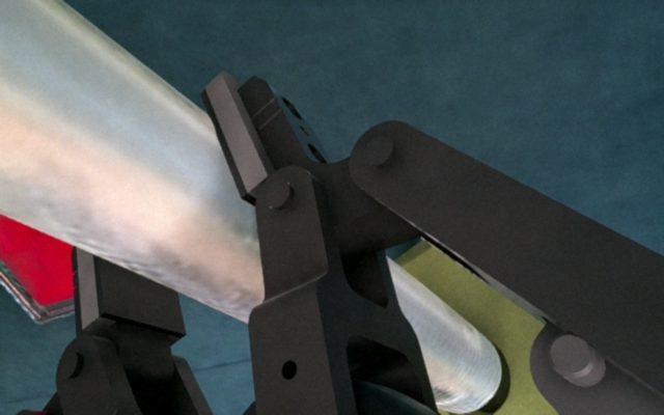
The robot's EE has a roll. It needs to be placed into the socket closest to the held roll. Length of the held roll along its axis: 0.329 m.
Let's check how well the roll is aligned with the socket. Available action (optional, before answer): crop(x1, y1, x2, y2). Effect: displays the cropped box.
crop(410, 255, 570, 415)
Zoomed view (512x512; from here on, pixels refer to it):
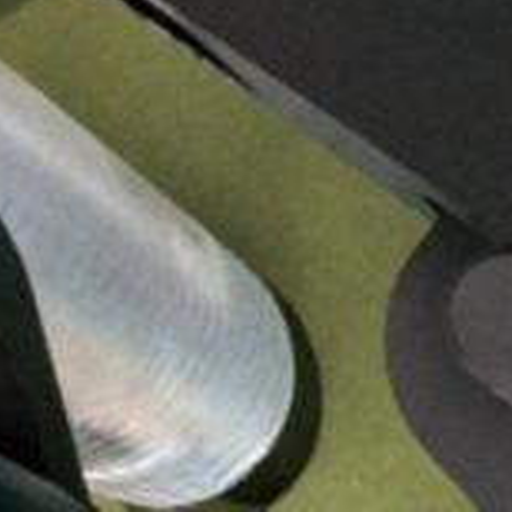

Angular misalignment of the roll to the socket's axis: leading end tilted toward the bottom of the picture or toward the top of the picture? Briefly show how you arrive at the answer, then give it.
Leading end at [168, 373]
20 mm back along its center line: [105, 334]
If it were straight, that would be at [105, 381]
The difference has a component of 46.3 px toward the top of the picture
At about 8.45 px/mm, that's 46.3 / 8.45 = 5.5 mm
Its tail end leans asin(5.5 / 20) = 16° that way, so its leading end points toward the bottom of the picture
Answer: Down
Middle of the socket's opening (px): [182, 384]
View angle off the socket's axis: 22°
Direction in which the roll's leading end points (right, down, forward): [0.57, 0.45, 0.69]
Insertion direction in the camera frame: [0.58, 0.19, 0.79]
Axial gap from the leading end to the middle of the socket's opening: 5.8 mm
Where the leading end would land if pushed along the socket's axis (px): [185, 371]
